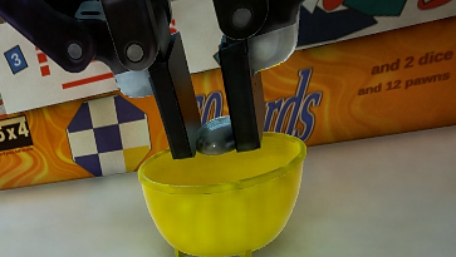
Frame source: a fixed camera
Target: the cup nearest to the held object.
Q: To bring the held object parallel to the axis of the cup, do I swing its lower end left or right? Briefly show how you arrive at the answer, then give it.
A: Lower end at [221, 143]
10 mm back along its center line: [216, 120]
If it were straight, that would be at [220, 116]
The difference has a component of 3.7 px left
At about 3.08 px/mm, that's 3.7 / 3.08 = 1.2 mm
Its upper end leans asin(1.2 / 10) = 7° that way, so its lower end points right
So: Left

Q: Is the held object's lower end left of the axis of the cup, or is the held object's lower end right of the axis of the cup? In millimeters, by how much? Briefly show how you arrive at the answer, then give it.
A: Lower end at [221, 143], cup at [215, 157]
Gap along the axis ≈ 5.0 mm
Pushed straight in, it lands at [222, 156]
Its miss has a component of 6.8 px right
Scale that way ≈ 2.9 px/mm
Offset = 6.8 / 2.9 = 2.3 mm
So: Right, 2.3 mm

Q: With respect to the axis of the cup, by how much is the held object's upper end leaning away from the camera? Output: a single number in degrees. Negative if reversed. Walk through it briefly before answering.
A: If it were straight, the held object would be seen about 73° from end-on
It's seen about 55° from end-on
Its upper end leans 73 - 55 = 18° toward the camera, so its lower end points away from the camera
So: -18
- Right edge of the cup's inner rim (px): [298, 144]
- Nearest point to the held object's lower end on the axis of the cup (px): [215, 144]
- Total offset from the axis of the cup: 2.4 mm
